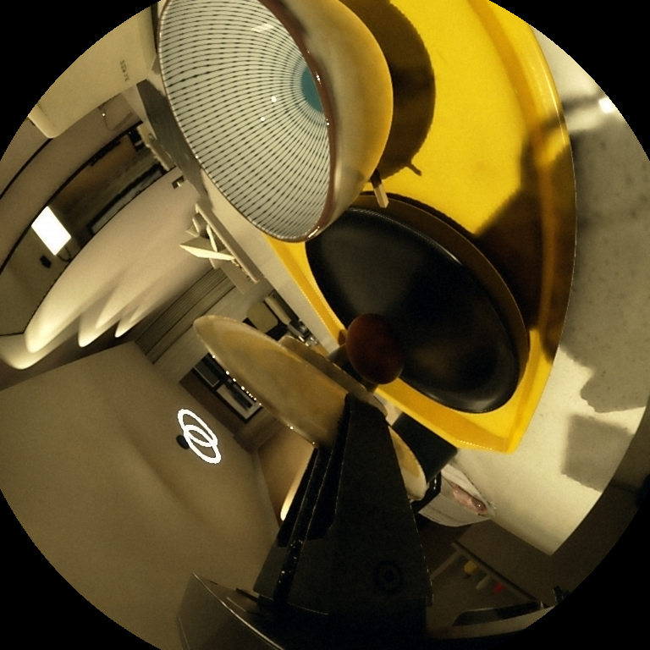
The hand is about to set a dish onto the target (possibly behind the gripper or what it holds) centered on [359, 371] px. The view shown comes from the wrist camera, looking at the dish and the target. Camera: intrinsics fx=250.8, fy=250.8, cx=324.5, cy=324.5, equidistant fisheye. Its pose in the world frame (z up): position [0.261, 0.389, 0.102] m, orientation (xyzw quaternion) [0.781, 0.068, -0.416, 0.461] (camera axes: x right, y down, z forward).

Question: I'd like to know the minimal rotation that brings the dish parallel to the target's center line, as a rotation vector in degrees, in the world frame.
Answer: [-3, -7, 0]
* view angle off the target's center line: 79°
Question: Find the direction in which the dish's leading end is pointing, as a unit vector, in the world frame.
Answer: [-0.12, 0.06, -0.99]
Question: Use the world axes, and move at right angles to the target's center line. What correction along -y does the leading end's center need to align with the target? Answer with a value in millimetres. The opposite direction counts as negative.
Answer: +17.8
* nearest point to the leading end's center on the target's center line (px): (343, 387)
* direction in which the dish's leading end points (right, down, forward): [0.61, -0.75, 0.25]
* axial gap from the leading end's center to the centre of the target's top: 17.2 mm
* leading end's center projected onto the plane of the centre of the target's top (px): (353, 359)
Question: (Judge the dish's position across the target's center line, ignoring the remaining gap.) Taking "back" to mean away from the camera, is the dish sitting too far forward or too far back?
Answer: too far forward
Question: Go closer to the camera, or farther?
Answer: Farther.
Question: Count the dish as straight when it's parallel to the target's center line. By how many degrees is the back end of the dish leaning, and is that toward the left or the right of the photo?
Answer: 8°, toward the right.
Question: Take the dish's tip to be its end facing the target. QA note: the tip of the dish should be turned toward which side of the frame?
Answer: Right
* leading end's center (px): (335, 376)
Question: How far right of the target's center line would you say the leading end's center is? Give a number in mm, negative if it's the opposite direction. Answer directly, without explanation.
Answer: -9.5
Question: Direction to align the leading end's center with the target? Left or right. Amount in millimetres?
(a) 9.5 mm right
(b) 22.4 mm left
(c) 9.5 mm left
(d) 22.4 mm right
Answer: a
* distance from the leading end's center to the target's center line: 17.9 mm
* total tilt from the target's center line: 8°
